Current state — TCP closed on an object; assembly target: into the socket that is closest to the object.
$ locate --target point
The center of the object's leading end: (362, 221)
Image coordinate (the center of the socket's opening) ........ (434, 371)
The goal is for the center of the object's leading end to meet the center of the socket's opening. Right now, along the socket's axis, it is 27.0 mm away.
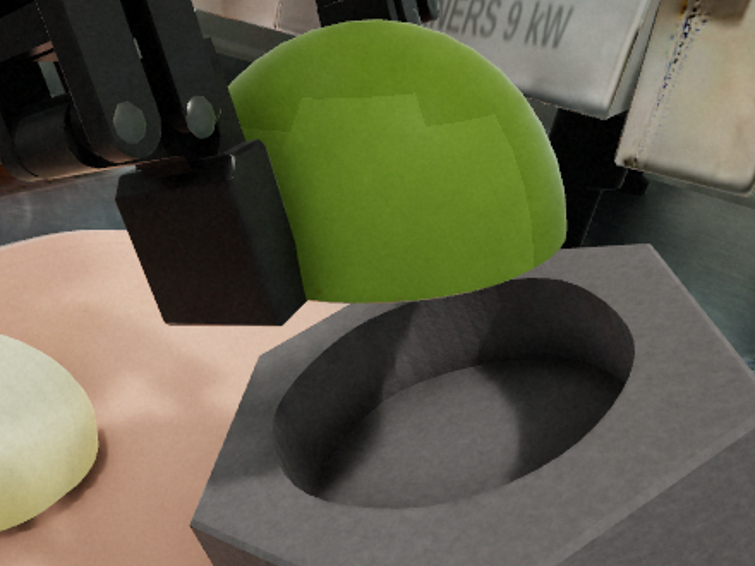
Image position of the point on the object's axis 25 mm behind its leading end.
(357, 52)

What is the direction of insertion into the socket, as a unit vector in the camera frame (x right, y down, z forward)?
[0.42, 0.87, 0.24]

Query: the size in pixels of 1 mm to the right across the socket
6.4

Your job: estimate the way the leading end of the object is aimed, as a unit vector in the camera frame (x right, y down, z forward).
[0.07, 0.94, 0.33]

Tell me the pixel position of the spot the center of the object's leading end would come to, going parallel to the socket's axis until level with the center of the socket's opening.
(427, 367)

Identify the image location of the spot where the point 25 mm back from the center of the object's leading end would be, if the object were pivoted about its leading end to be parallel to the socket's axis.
(294, 68)

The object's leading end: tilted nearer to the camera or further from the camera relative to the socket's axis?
Further

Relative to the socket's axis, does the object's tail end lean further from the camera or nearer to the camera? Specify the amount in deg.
Nearer, 4 degrees

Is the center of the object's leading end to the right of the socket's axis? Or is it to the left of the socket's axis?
Left

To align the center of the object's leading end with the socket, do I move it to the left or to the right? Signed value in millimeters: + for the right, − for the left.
0.8

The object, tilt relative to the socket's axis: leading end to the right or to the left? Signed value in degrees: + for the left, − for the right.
21

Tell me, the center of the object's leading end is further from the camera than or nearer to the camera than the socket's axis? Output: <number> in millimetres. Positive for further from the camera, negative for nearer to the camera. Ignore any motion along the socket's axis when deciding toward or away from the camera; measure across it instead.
2.1
